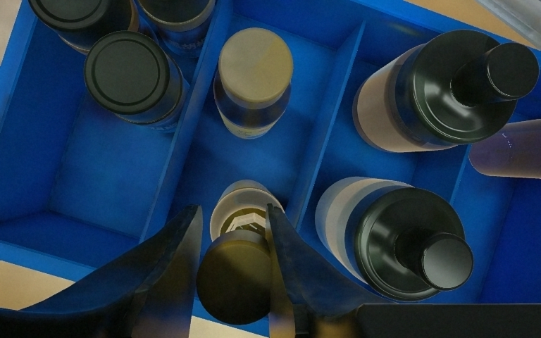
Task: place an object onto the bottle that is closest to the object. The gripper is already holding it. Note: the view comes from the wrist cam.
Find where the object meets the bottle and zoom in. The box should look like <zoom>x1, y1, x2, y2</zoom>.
<zoom>140, 170, 300, 330</zoom>
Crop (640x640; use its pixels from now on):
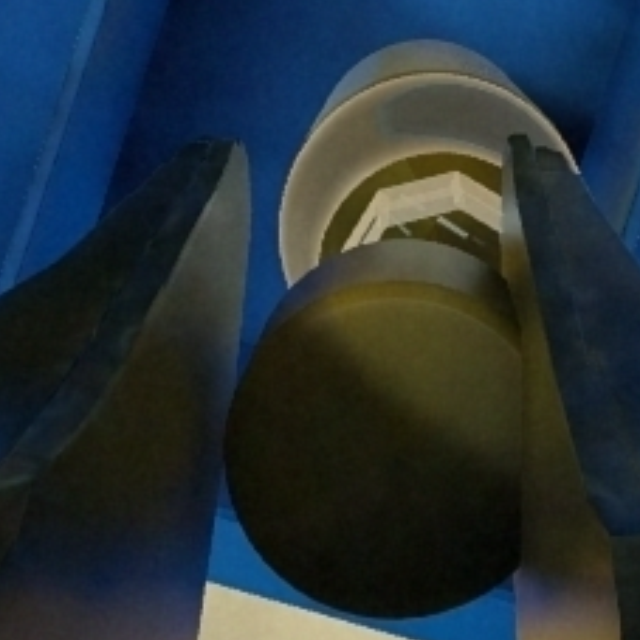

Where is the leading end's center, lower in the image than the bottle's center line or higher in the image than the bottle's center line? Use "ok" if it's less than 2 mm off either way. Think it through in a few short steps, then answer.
Leading end at (402, 387), bottle at (444, 306)
Gap along the axis ≈ 3.2 mm
Pushed straight on, it lands at (402, 378)
Its miss has a component of 70.4 px toward the bottom of the picture
Scale that way ≈ 10.82 px/mm
Offset = 70.4 / 10.82 = 6.5 mm
So: lower

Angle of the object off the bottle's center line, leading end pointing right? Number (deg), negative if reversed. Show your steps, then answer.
Leading end at (402, 387)
10 mm back along its center line: (399, 420)
If it were straight, that would be at (401, 419)
The difference has a component of 2.5 px left
At about 12.06 px/mm, that's 2.5 / 12.06 = 0.2 mm
Its rear end leans asin(0.2 / 10) = 1° that way, so its leading end points right
So: 1

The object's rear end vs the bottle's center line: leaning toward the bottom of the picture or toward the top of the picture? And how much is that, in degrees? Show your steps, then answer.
Leading end at (402, 387)
10 mm back along its center line: (399, 420)
If it were straight, that would be at (401, 419)
The difference has a component of 1.5 px toward the bottom of the picture
At about 11.91 px/mm, that's 1.5 / 11.91 = 0.1 mm
Its rear end leans asin(0.1 / 10) = 1° that way, so its leading end points toward the top of the picture
So: down, 1 deg

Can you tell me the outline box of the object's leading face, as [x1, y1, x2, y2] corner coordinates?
[250, 238, 551, 535]

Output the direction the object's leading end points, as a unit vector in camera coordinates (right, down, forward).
[-0.05, -0.03, 1.00]
